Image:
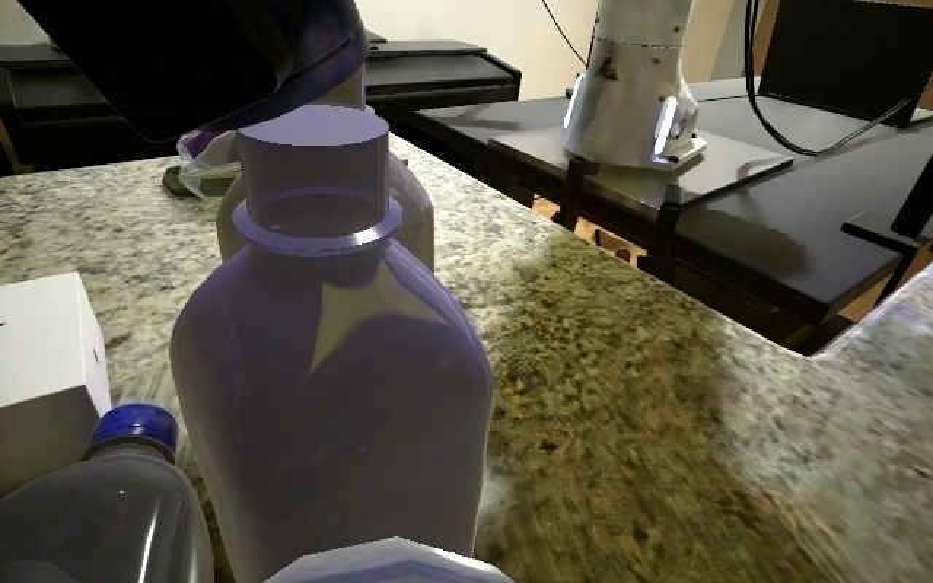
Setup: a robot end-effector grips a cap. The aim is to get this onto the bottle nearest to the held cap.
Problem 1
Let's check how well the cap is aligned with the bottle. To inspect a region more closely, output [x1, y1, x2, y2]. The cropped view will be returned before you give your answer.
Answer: [50, 0, 430, 380]
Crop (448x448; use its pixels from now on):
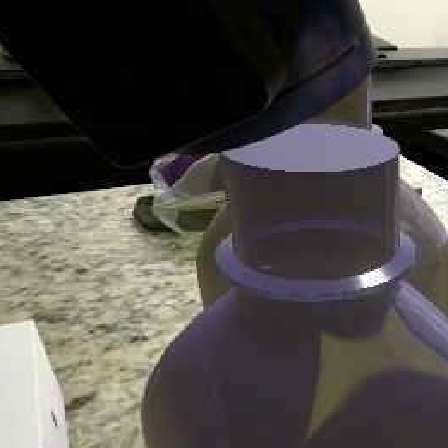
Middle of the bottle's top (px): [311, 144]
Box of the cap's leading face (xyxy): [162, 41, 378, 156]
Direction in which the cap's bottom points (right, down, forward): [0.26, 0.68, 0.69]
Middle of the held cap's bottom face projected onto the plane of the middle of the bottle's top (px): [277, 153]

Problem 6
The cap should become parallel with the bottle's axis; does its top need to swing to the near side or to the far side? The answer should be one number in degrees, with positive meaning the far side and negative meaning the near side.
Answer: 6

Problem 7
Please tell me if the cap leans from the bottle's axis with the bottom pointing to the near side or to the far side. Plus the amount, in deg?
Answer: Far side, 6 degrees

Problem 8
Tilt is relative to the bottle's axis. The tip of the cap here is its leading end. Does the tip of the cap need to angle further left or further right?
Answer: Further left

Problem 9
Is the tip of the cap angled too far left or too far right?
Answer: Too far right

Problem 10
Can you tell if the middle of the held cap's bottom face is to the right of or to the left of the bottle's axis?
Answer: Left

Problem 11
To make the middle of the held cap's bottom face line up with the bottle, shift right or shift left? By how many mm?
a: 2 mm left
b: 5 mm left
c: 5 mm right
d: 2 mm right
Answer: c

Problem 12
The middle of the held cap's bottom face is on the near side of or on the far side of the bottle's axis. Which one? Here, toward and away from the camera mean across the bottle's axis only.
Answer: Near side
